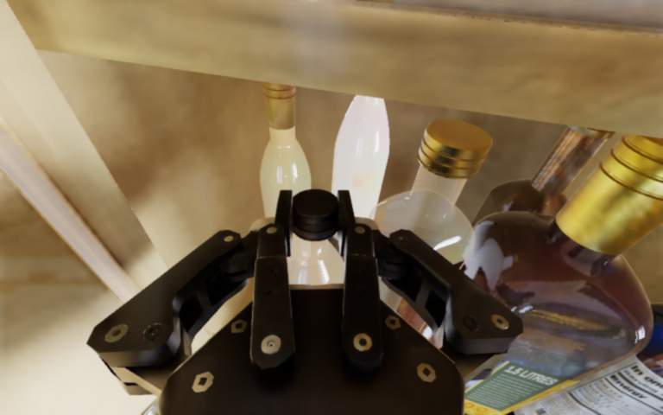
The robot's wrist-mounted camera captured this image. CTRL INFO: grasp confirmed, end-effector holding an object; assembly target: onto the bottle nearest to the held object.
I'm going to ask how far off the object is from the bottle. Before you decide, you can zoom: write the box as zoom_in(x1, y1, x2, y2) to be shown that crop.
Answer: zoom_in(260, 190, 360, 290)
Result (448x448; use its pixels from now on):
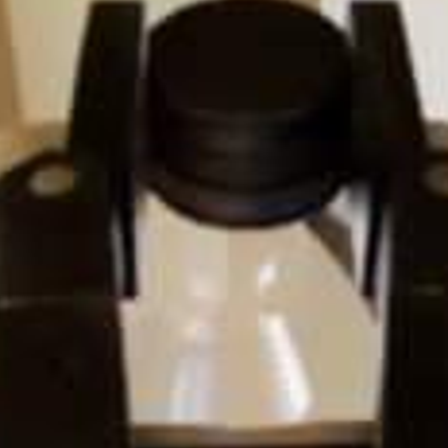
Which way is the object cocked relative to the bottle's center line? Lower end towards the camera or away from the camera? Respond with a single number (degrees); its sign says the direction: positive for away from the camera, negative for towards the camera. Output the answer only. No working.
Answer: -7
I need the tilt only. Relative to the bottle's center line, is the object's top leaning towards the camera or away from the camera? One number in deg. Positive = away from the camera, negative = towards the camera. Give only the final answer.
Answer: 7
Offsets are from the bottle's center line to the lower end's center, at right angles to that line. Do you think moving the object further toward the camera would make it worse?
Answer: Yes
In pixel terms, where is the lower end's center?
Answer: (246, 160)
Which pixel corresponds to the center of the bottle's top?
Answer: (222, 168)
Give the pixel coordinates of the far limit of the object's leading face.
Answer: (246, 97)
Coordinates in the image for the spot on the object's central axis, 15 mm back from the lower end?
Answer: (247, 73)
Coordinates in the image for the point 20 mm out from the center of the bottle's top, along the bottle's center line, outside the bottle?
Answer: (222, 65)
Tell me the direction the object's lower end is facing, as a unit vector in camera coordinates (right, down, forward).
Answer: [-0.04, 0.81, 0.58]
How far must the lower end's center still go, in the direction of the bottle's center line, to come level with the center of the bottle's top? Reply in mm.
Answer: 4 mm
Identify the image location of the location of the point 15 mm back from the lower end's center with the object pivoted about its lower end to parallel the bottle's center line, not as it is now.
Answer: (248, 82)
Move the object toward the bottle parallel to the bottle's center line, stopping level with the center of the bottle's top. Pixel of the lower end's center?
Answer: (246, 177)
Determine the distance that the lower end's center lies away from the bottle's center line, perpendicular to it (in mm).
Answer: 4 mm
